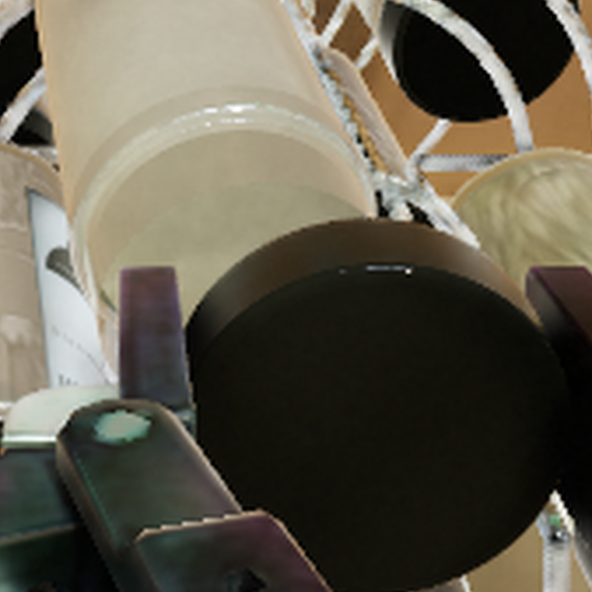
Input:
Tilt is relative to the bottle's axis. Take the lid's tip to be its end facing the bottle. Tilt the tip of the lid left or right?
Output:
Left
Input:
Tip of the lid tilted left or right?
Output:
Right
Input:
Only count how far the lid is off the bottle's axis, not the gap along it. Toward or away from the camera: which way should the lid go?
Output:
Toward the camera
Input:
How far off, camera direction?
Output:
5 mm too far from the camera.
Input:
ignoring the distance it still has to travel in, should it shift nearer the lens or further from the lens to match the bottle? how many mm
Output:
nearer the lens, 5 mm
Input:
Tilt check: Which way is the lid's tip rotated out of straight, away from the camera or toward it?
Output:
The tip is rotated 12.8° away from the camera.
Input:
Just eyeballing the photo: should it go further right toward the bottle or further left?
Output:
It should go further left.
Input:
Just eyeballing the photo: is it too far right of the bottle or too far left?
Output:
It's too far right.
